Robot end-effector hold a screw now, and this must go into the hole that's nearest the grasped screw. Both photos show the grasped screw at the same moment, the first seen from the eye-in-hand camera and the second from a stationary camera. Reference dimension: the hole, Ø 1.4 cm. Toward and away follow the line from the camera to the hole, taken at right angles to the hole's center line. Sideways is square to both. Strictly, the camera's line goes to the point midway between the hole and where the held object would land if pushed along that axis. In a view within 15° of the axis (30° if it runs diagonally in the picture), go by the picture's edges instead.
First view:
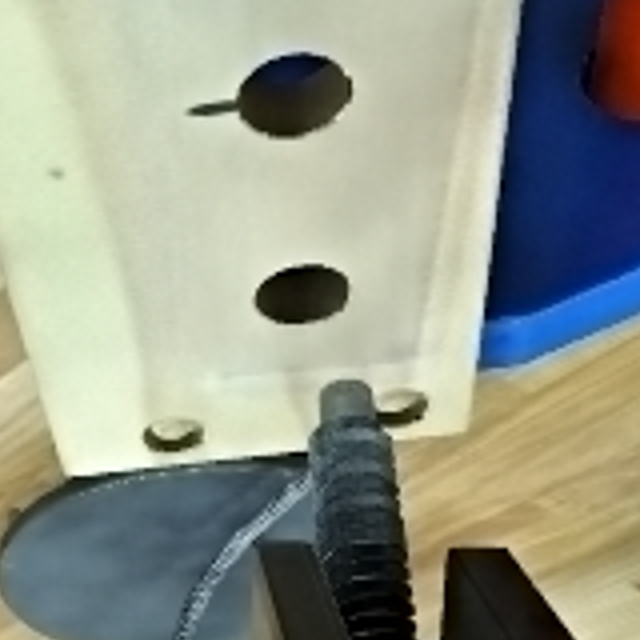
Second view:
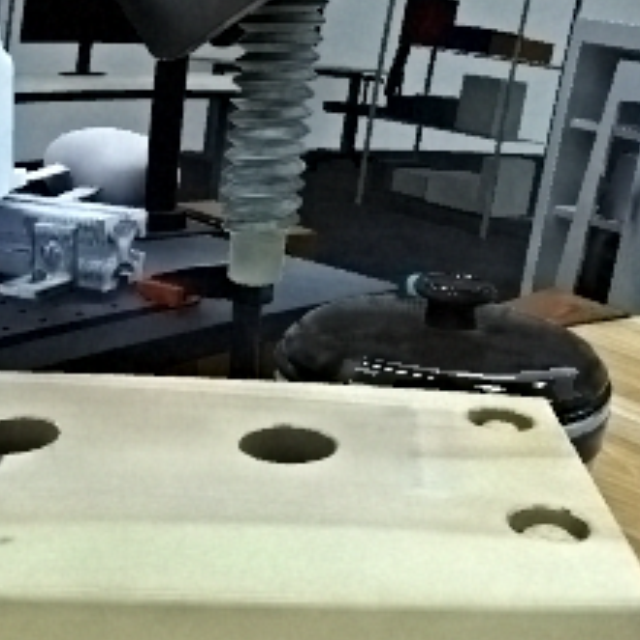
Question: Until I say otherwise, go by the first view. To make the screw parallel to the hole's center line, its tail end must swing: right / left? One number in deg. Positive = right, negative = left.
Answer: 3
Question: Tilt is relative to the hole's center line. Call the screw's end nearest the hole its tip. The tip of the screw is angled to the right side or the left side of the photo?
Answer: It is angled to the right side.
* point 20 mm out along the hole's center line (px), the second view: (297, 303)
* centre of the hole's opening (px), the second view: (287, 443)
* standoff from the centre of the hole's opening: 22 mm
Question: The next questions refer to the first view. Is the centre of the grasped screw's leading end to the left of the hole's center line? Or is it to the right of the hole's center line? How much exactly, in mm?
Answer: 4 mm right
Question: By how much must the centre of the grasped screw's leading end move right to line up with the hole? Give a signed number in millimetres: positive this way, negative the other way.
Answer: -4
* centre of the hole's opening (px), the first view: (302, 296)
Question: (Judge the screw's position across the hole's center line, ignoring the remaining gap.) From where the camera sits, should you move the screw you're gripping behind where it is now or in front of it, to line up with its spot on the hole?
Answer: Behind
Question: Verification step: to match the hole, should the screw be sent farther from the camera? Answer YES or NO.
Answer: YES
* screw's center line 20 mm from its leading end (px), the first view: (358, 520)
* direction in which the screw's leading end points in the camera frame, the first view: [0.01, -0.81, 0.58]
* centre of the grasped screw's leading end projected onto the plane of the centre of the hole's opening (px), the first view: (322, 267)
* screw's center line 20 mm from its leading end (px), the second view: (268, 131)
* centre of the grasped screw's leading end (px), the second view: (255, 278)
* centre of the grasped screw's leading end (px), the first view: (344, 392)
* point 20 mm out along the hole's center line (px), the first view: (320, 407)
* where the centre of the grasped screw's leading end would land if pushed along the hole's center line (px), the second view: (245, 433)
